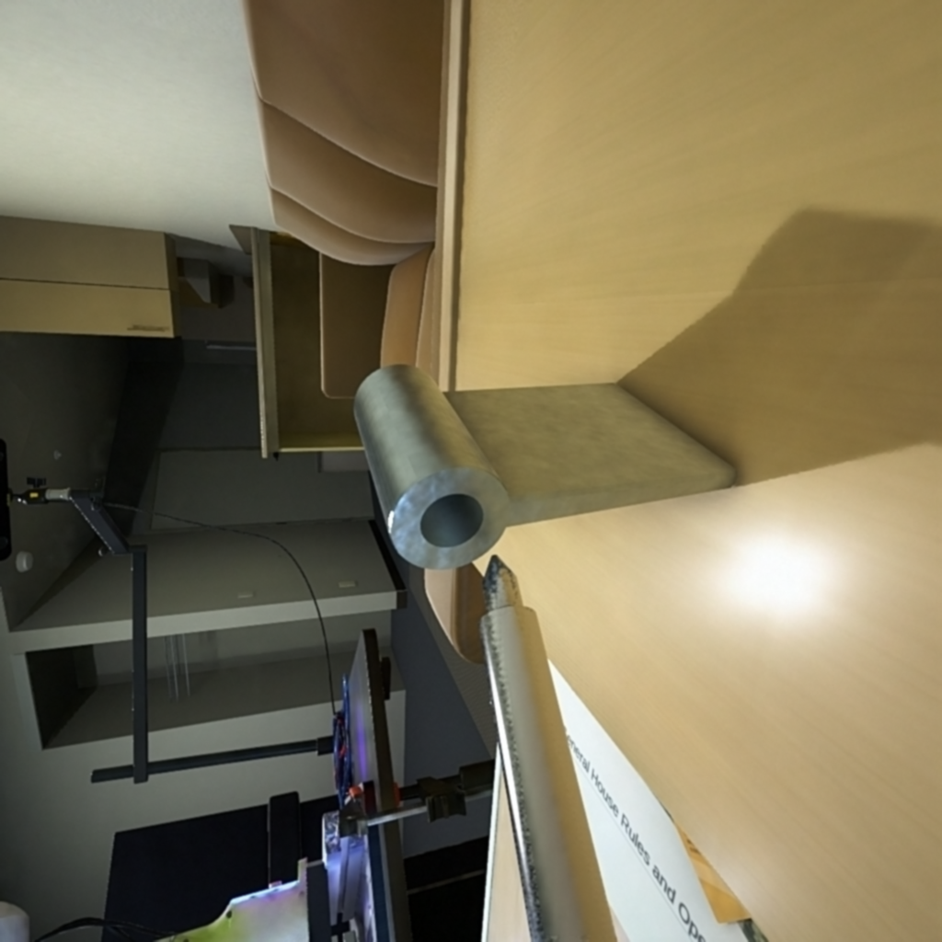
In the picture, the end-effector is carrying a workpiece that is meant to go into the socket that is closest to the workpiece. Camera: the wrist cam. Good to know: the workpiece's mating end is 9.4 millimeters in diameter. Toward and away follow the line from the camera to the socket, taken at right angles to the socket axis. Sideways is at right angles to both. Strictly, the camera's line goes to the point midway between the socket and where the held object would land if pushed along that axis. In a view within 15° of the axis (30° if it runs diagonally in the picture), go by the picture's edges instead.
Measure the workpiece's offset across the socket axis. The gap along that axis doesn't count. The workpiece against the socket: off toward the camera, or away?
away
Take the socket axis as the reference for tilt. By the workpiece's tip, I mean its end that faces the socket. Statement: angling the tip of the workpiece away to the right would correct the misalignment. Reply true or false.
false
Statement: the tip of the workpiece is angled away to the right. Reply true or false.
true
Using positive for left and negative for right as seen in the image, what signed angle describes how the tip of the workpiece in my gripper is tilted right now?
-14°
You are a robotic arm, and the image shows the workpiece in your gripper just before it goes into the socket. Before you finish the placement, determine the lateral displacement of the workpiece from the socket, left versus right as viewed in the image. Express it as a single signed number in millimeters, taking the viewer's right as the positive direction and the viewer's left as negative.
+4 mm
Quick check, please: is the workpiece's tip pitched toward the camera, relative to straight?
Yes
